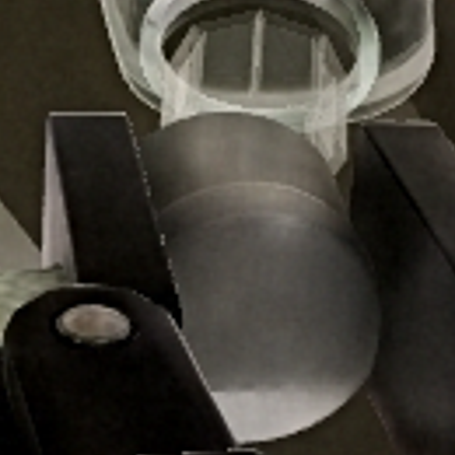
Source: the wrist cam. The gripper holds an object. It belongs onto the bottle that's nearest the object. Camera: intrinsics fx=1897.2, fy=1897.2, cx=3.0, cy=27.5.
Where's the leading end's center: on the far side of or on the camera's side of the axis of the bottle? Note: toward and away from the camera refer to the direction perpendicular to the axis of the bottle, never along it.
camera's side
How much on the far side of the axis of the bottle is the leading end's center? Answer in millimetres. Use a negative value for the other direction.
-1.7
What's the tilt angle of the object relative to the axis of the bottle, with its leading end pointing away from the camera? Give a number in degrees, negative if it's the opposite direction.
+20
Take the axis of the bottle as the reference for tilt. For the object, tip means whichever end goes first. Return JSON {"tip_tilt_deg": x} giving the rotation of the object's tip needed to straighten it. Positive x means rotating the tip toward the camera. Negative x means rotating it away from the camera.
{"tip_tilt_deg": 20}
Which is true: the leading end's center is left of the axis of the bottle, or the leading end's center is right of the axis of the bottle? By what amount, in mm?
2.8 mm left
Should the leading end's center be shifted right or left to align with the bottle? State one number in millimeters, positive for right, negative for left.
+2.8
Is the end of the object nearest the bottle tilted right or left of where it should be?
left
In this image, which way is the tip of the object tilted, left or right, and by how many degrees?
Left, 12 degrees
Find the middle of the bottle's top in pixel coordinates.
(251, 153)
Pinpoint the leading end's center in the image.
(216, 219)
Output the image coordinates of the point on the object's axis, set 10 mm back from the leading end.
(234, 278)
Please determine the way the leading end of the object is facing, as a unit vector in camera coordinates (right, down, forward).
[-0.06, -0.43, 0.90]
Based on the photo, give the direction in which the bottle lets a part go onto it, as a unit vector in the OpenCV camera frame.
[0.14, -0.71, 0.69]
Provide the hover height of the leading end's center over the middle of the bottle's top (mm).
10.0
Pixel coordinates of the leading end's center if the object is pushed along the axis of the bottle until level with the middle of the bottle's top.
(223, 139)
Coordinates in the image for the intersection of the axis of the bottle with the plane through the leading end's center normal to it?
(245, 233)
